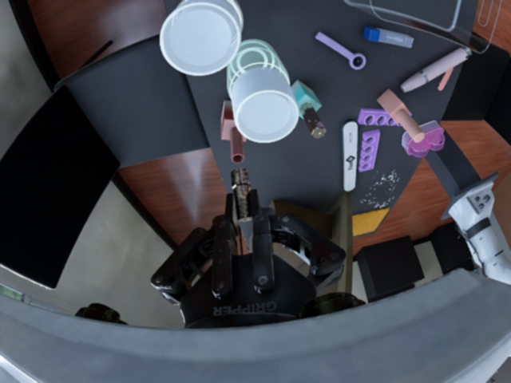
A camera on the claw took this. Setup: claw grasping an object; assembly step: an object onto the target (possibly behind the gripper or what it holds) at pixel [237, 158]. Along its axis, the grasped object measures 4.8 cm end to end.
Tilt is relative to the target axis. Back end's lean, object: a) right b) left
a

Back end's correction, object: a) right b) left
b

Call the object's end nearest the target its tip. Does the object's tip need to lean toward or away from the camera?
It needs to lean away from the camera.

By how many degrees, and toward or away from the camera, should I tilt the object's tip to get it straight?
16 degrees, away from the camera.

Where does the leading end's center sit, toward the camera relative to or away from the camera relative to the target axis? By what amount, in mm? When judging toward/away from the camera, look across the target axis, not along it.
away, 8 mm

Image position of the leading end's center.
(239, 172)

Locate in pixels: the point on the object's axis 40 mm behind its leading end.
(245, 211)

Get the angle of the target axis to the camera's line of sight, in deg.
45°

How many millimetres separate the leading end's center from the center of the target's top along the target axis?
10 mm

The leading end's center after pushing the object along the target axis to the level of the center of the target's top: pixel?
(238, 164)

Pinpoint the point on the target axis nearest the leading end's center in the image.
(238, 166)
